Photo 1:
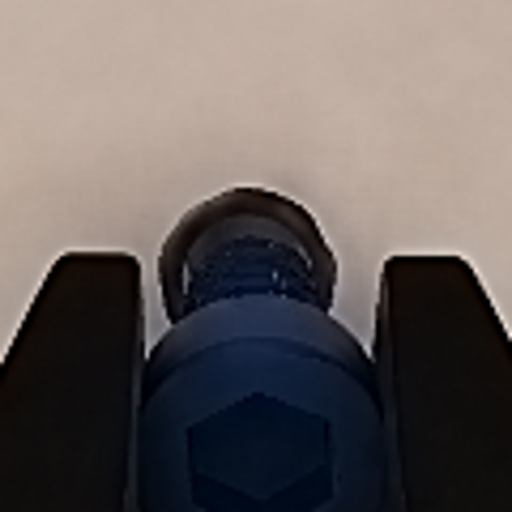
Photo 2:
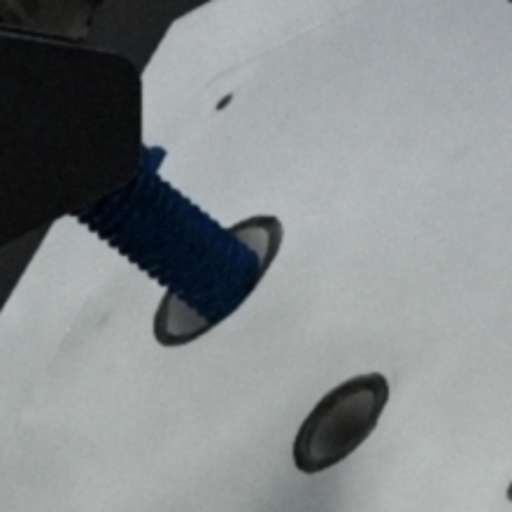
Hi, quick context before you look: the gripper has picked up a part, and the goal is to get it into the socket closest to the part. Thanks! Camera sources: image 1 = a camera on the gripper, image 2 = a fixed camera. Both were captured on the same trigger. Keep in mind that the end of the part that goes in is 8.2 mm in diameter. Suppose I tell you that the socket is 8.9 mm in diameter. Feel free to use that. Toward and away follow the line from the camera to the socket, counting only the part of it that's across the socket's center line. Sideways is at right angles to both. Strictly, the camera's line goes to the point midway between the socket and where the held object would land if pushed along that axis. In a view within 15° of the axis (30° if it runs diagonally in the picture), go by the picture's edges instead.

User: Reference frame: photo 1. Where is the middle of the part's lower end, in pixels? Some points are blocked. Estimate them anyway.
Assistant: (252, 299)
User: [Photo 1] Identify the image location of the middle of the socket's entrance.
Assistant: (246, 278)
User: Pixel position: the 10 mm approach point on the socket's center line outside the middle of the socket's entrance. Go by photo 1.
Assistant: (248, 307)
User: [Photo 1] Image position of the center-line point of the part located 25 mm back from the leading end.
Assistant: (259, 444)
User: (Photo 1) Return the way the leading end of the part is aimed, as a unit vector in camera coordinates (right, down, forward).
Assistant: [0.03, -0.11, 0.99]
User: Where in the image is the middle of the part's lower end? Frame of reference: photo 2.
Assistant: (233, 288)
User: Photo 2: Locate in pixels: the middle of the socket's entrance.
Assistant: (339, 421)
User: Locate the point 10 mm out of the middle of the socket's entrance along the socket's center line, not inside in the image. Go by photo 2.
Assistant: (275, 360)
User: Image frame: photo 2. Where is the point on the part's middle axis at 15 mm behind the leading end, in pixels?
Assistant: (118, 197)
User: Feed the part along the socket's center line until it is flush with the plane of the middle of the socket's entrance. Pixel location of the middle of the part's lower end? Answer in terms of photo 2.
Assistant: (354, 405)
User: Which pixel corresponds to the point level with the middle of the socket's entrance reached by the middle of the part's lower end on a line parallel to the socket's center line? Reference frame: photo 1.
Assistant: (249, 246)
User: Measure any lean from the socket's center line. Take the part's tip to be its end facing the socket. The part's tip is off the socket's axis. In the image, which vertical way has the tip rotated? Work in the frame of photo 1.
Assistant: Up
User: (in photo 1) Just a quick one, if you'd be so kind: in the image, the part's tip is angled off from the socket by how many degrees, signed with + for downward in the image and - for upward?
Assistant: -5°
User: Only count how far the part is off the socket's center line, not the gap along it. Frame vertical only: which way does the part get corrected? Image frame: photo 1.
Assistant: Toward the bottom
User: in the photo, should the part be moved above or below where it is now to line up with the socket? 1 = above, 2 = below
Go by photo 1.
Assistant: 2
